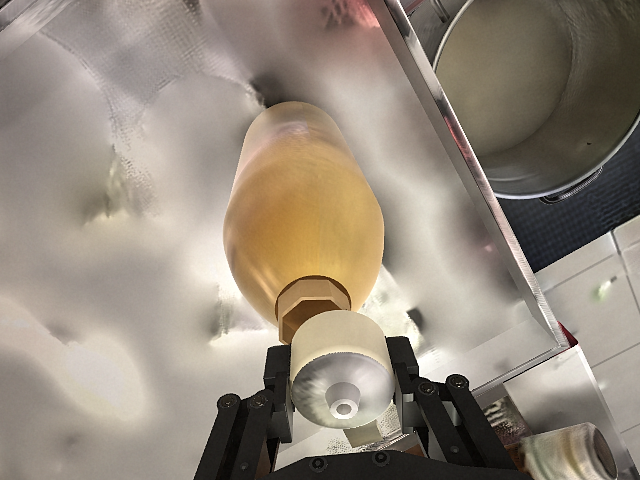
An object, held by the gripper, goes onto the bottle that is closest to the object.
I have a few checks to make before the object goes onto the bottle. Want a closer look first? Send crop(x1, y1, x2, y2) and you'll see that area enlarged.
crop(260, 260, 430, 430)
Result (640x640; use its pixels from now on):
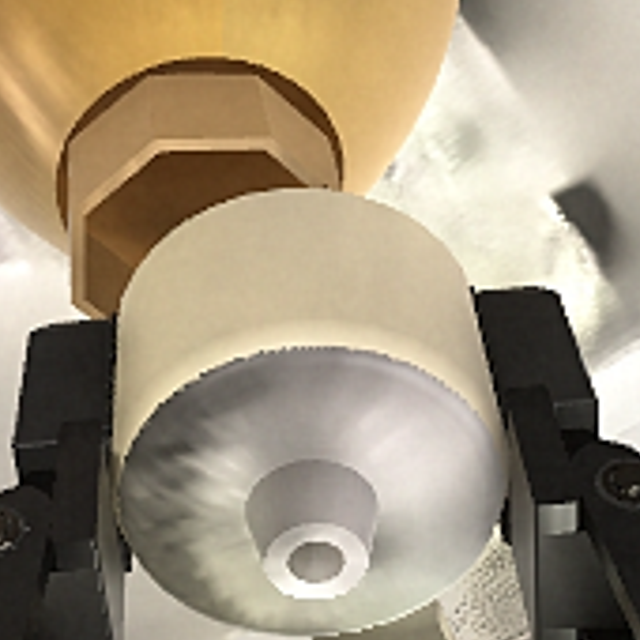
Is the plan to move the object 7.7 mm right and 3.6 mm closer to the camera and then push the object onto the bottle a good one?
Not yet. That move goes the wrong way. Tilt the object's rear end 5 degrees right, pivoting on its leading end. Shift the object 7.7 mm left and 3.6 mm closer to the camera. Then slide it straight on.
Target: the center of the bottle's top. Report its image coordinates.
(208, 254)
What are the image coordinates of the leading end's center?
(296, 331)
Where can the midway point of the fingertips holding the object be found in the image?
(297, 352)
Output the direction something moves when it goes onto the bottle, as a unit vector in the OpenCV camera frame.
[-0.10, -0.43, 0.90]
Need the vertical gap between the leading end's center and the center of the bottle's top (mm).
10.5 mm
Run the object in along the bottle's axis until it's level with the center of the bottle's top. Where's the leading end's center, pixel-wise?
(283, 268)
